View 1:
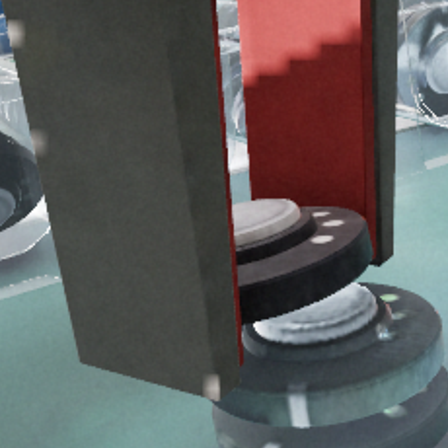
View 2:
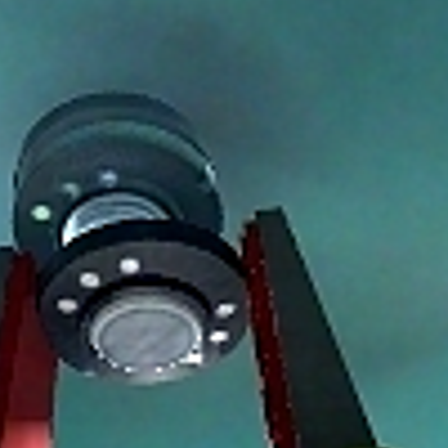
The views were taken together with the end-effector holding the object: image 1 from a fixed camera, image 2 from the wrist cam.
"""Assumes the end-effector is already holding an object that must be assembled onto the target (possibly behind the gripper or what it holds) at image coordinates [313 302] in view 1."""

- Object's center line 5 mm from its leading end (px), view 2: (145, 317)
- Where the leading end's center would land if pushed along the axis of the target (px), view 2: (142, 278)
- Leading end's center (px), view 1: (252, 279)
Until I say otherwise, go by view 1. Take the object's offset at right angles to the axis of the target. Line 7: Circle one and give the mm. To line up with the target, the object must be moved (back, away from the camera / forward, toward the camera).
Forward, toward the camera, 2.4 mm
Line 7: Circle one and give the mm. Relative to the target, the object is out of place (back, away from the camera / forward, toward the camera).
Back, away from the camera, 2.4 mm
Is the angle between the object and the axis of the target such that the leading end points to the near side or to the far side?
Near side
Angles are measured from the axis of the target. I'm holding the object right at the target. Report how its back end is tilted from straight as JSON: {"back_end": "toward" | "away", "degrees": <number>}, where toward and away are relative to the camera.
{"back_end": "away", "degrees": 4}
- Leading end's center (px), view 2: (143, 295)
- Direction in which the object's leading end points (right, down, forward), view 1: [0.22, 0.94, 0.25]
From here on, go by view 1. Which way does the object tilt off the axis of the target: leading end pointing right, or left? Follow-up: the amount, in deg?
Right, 4 deg
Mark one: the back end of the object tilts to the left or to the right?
left
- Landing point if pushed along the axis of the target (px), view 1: (257, 305)
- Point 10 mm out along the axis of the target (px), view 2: (119, 284)
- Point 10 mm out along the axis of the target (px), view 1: (303, 238)
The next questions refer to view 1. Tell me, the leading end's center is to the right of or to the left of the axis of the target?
Left
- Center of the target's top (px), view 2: (118, 244)
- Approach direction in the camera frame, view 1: [0.15, 0.94, 0.31]
